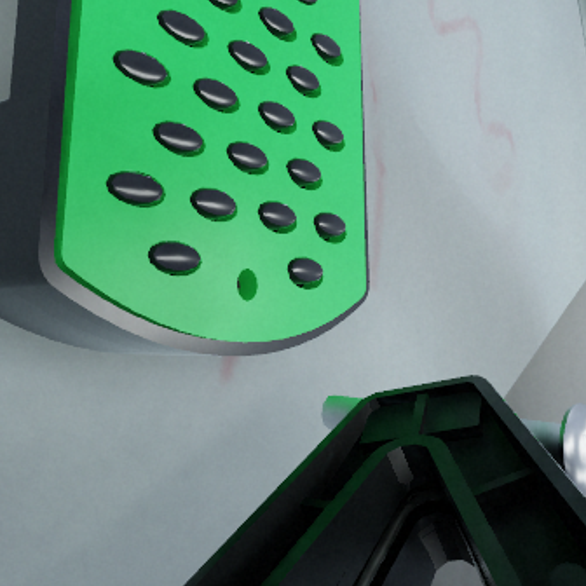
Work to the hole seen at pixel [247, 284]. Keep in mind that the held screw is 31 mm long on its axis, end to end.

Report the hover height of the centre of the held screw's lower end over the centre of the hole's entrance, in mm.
14.3 mm
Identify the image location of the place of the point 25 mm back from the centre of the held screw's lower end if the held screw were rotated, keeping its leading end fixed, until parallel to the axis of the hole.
(543, 426)
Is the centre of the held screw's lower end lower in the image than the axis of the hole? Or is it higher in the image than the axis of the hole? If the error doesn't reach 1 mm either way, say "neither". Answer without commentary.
Lower
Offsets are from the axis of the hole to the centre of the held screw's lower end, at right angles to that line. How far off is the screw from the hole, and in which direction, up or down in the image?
15.4 mm down
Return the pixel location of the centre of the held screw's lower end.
(331, 412)
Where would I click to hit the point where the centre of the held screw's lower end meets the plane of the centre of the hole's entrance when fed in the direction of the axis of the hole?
(239, 405)
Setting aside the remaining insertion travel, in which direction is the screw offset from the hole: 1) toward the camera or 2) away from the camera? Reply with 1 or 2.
1
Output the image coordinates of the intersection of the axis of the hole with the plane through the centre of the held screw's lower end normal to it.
(335, 279)
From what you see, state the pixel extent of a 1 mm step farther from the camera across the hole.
4.8
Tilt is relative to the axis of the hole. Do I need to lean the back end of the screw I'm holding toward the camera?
No.
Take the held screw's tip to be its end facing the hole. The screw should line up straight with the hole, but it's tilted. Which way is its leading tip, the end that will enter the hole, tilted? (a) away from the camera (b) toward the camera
a
